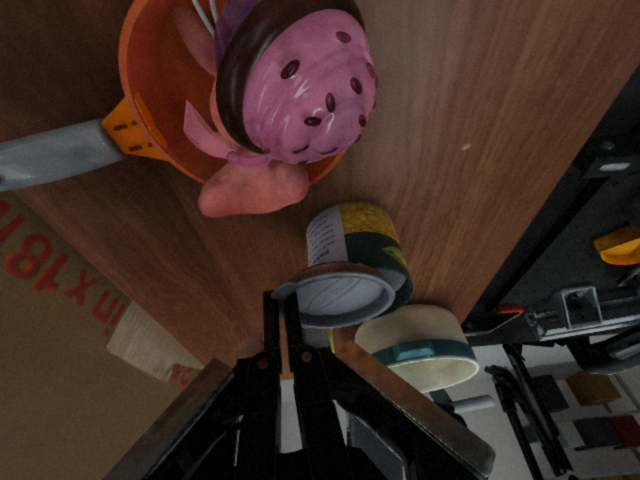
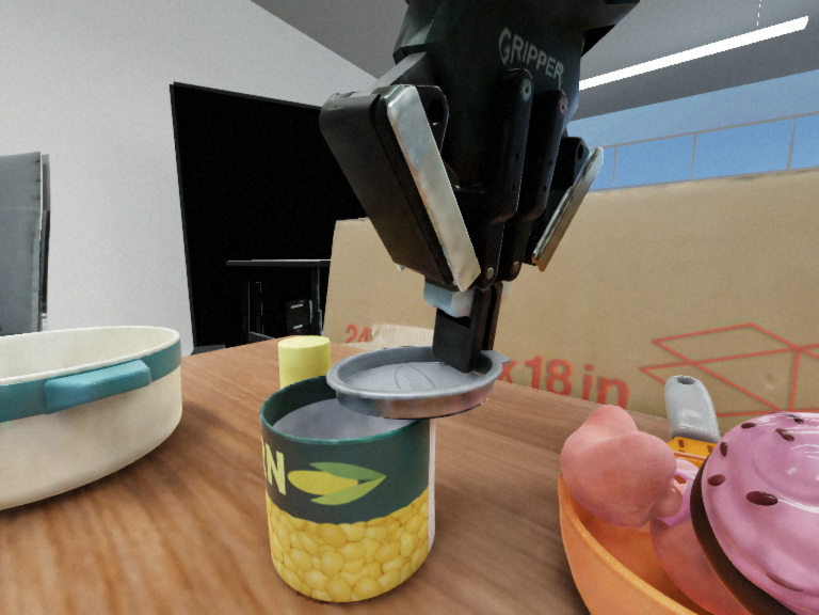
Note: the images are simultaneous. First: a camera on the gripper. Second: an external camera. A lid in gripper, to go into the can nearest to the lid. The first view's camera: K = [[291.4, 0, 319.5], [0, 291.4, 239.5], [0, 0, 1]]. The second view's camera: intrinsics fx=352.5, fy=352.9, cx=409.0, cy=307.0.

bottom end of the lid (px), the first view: (333, 290)
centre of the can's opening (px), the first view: (362, 297)
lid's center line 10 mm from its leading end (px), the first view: (335, 306)
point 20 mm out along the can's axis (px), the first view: (367, 328)
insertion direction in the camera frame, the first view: [-0.07, -0.75, 0.66]
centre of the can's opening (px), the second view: (351, 398)
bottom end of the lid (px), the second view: (414, 387)
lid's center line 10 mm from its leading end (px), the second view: (413, 362)
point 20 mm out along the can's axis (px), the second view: (349, 347)
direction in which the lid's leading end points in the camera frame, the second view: [0.03, 0.99, 0.13]
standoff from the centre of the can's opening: 3.1 mm
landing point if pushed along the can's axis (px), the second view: (414, 394)
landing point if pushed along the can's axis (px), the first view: (333, 286)

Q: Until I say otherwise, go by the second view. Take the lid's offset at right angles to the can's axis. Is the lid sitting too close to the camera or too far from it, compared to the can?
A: Too far

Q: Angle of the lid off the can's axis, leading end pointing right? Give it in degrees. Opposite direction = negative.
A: 1

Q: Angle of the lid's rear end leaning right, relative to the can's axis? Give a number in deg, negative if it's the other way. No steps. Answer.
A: -1

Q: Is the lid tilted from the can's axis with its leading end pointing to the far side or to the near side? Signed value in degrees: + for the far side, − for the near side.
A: -1
